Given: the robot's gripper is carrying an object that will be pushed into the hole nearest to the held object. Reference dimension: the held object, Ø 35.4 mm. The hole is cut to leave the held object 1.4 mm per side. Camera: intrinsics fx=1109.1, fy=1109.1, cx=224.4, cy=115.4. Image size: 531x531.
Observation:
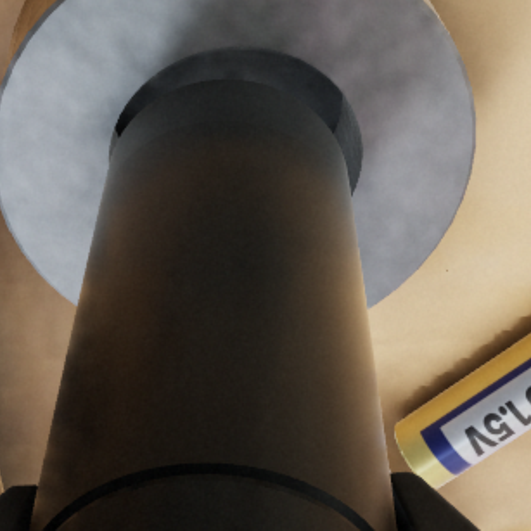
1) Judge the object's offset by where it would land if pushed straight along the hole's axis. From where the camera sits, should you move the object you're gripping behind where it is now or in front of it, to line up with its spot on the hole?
In front

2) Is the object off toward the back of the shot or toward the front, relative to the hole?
Toward the back

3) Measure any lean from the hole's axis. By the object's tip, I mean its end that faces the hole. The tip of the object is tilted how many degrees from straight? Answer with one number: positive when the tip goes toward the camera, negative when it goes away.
-4°

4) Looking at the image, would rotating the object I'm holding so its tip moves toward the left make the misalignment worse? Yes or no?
No

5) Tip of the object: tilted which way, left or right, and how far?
5° to the right

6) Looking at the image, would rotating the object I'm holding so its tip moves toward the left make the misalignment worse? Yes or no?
No

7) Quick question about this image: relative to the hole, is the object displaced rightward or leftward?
It's displaced leftward.

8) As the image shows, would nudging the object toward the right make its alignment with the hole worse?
No

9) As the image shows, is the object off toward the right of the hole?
No
